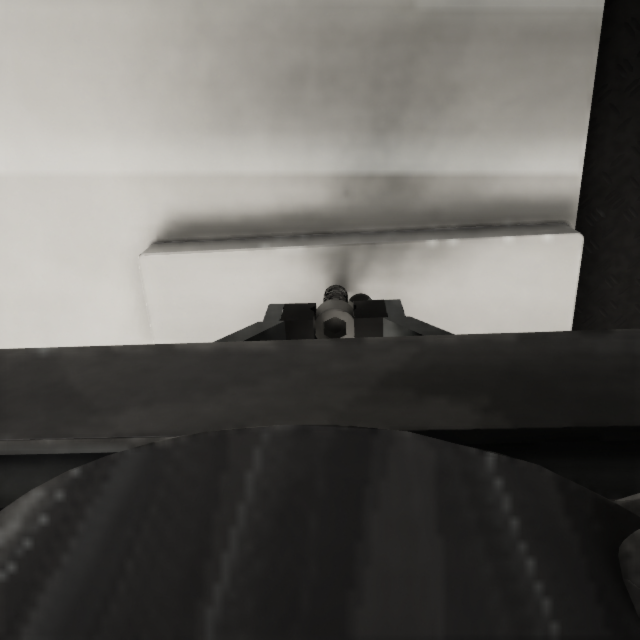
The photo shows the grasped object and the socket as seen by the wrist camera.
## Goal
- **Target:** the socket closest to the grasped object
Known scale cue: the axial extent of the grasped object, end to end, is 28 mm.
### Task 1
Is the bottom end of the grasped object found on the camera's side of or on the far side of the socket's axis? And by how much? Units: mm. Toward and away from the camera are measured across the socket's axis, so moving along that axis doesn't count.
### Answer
camera's side, 5.3 mm
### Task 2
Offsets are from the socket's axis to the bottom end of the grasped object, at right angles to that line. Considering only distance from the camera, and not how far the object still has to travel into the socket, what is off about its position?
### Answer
It is too close to the camera
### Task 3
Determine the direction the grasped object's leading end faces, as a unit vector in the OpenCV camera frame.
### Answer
[0.04, -0.39, 0.92]
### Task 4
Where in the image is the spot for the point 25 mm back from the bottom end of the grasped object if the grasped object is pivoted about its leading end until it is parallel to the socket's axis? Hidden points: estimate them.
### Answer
(336, 323)
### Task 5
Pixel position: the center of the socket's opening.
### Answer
(360, 305)
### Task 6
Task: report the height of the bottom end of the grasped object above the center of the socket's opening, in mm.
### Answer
2.1 mm
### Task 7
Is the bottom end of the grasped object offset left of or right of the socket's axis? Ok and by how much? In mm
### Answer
left, 8.3 mm
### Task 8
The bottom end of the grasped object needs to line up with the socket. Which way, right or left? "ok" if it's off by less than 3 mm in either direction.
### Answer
right
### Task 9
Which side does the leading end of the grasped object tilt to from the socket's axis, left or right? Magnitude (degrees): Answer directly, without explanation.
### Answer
right, 1°
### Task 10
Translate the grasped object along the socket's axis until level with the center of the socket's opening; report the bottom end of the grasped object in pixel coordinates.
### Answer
(335, 293)
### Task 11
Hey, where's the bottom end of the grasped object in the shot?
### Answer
(335, 295)
